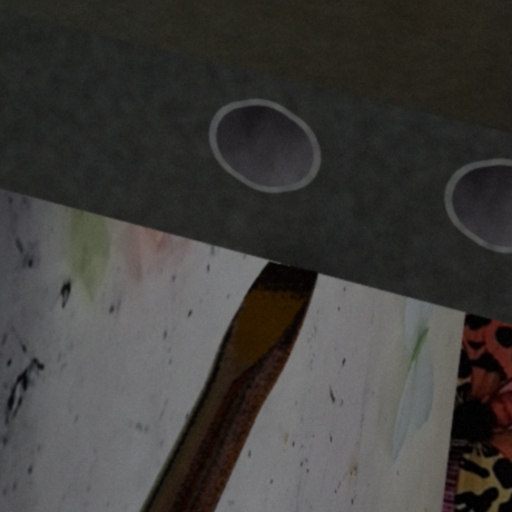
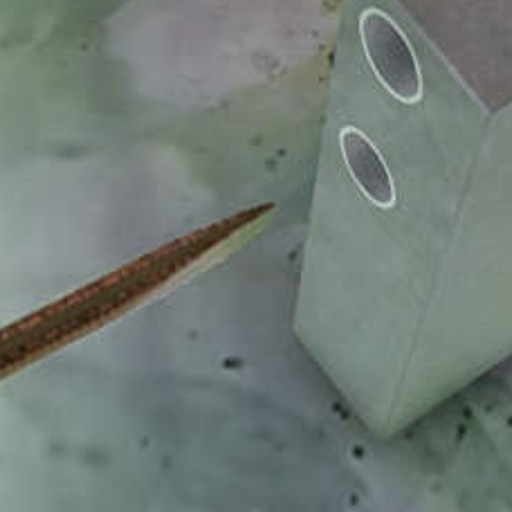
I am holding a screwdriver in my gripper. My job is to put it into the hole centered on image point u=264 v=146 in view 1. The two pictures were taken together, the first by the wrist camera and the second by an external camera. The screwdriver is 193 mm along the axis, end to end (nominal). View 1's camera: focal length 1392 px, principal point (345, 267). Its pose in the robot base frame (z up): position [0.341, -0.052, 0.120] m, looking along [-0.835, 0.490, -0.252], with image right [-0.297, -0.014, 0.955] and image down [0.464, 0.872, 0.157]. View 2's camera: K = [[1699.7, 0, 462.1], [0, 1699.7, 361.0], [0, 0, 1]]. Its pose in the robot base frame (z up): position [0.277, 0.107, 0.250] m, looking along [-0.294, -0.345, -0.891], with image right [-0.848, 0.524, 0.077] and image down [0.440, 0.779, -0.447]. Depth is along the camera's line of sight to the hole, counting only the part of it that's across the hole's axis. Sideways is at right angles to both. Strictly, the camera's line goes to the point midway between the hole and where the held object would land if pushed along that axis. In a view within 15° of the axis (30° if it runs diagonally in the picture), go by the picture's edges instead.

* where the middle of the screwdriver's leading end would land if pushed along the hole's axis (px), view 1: (343, 182)
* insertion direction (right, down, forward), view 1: [0.30, -0.56, 0.77]
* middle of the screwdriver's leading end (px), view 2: (270, 213)
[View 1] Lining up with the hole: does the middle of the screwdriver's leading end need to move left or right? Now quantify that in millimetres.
left, 9.0 mm
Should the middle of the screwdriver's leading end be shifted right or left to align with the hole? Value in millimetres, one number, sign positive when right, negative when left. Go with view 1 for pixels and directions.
-9.0
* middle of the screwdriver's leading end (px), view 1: (293, 269)
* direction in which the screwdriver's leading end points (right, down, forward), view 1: [0.23, -0.54, 0.81]
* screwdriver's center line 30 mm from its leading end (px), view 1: (194, 476)
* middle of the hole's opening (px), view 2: (367, 167)
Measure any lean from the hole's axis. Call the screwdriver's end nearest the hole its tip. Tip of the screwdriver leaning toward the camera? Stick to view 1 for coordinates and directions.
No
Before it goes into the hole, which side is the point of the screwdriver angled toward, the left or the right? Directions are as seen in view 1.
It's angled toward the left.
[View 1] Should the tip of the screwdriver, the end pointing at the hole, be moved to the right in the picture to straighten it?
Yes
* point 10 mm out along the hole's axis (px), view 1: (230, 196)
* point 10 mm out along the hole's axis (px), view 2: (301, 208)
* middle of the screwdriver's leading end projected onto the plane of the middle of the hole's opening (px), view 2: (384, 144)
